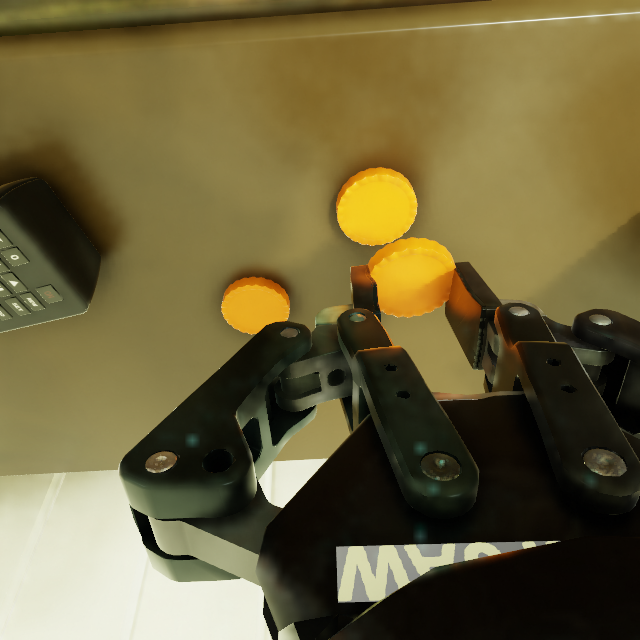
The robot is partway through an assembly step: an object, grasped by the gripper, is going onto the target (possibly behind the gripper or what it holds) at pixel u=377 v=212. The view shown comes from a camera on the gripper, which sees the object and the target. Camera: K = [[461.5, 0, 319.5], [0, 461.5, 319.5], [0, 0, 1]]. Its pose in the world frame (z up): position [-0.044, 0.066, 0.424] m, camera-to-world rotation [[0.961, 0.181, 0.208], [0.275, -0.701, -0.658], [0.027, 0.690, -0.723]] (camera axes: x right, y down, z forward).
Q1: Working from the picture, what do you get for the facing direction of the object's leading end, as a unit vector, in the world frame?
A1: [0.01, 0.04, -1.00]
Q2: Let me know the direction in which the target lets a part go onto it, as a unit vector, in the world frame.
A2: [0.00, 0.00, -1.00]
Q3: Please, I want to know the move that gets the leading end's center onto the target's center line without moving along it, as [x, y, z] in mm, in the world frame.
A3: [-9.9, 4.0, 0.0]
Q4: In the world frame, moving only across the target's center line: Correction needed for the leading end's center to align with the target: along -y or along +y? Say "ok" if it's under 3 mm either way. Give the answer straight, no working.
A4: +y
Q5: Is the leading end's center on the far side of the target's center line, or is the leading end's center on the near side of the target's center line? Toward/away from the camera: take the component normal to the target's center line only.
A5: Far side
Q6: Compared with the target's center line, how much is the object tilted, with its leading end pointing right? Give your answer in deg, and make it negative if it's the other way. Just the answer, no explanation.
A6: 2
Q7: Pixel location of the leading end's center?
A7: [408, 273]
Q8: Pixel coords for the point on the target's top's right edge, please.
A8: [417, 201]
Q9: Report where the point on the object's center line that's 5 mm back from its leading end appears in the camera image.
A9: [410, 282]
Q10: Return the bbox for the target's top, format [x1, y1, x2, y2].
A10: [338, 175, 417, 245]
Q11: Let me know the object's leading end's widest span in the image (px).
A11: 91 px
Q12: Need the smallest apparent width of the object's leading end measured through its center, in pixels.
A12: 67 px
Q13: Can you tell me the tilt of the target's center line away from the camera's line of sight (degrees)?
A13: 32°
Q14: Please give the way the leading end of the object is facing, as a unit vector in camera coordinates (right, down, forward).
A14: [0.00, -0.71, 0.70]
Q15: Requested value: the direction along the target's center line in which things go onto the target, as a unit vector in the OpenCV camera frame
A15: [-0.03, -0.69, 0.72]
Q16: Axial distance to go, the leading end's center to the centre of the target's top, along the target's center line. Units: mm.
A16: 31.1 mm
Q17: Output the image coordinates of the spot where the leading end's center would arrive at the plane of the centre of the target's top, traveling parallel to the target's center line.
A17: [396, 226]
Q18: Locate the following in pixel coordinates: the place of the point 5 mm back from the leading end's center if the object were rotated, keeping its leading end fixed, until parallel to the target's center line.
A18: [411, 282]
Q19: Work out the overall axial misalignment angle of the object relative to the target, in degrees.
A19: 2°
